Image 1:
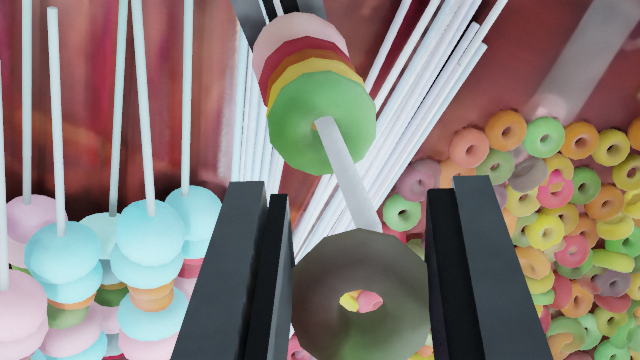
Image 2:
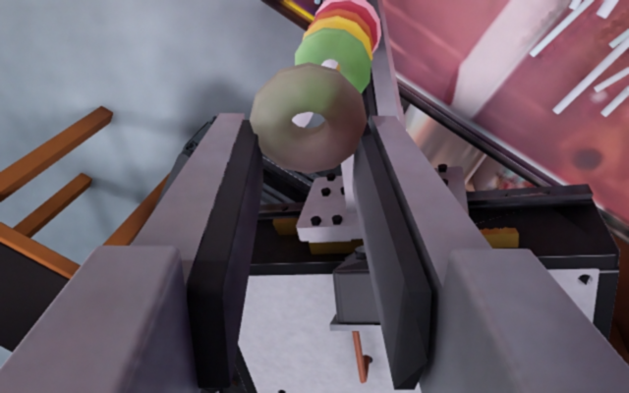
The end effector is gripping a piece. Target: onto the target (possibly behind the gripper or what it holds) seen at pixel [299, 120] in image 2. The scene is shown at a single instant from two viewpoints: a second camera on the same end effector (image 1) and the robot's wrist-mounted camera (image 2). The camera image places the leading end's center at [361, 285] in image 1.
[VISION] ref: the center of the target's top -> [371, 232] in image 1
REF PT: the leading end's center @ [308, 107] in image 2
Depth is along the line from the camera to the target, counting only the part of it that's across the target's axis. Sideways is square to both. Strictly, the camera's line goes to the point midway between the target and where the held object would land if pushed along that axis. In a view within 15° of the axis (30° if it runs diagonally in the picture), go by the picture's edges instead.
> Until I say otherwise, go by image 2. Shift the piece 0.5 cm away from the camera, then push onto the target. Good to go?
Not yet. Swing the piece's back end 15.5° left, pivoting on its leading end. Then make that move, and guide it straight on.
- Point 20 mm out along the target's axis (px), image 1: [418, 337]
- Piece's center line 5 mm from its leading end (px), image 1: [361, 306]
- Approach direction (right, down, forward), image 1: [-0.18, -0.49, 0.85]
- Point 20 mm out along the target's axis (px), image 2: [266, 176]
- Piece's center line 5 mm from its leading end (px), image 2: [308, 124]
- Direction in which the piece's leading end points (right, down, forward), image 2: [-0.02, -0.67, 0.75]
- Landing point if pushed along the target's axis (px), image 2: [314, 97]
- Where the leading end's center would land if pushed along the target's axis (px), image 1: [352, 264]
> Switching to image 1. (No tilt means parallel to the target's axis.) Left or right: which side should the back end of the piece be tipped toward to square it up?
Right
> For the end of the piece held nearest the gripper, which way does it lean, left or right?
left
